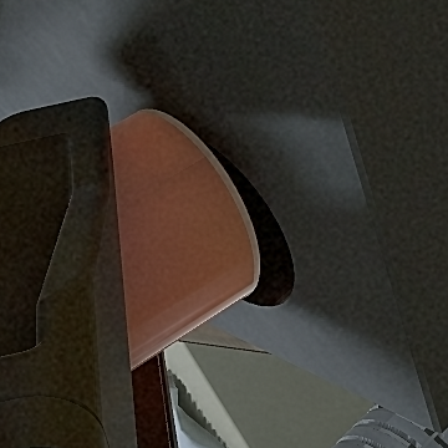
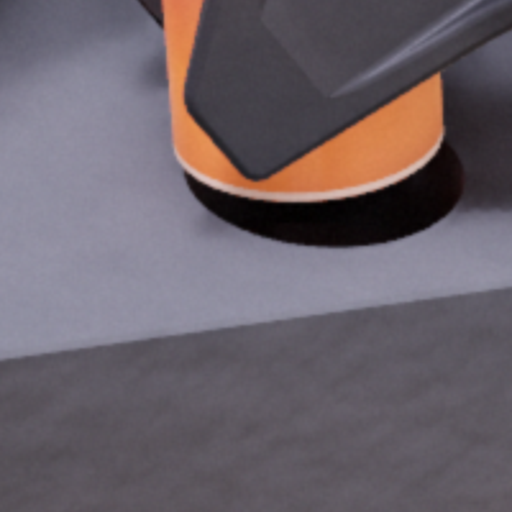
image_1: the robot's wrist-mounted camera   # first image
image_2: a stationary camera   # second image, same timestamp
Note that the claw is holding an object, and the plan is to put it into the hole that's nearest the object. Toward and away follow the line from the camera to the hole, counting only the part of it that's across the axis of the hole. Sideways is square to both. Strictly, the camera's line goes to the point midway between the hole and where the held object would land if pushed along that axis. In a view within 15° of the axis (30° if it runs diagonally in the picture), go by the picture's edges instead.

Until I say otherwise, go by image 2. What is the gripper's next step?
Tilt the object's rear end 6° right and 3° to the near side, pivoting on its leading end. Shift the object 1.8 mm right and 3.1 mm to the near side. Then guide it straight in.
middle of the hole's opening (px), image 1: (212, 218)
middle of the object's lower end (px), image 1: (191, 204)
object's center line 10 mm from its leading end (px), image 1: (128, 242)
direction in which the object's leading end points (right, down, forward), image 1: [0.76, -0.45, 0.47]
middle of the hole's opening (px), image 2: (324, 170)
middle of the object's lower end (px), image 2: (308, 137)
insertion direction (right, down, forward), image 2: [-0.08, 0.82, 0.56]
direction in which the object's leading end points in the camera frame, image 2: [0.03, 0.85, 0.52]
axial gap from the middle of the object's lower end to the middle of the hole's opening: 1.9 mm
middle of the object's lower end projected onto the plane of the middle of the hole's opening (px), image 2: (307, 153)
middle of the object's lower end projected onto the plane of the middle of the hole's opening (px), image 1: (201, 195)
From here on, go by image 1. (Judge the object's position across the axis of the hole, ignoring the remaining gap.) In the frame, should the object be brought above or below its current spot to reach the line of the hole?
Below
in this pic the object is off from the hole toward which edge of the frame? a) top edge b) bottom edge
a
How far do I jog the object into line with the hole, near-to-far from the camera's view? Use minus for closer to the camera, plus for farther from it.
+1.7 mm
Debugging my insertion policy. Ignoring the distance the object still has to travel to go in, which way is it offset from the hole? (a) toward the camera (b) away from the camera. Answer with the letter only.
a
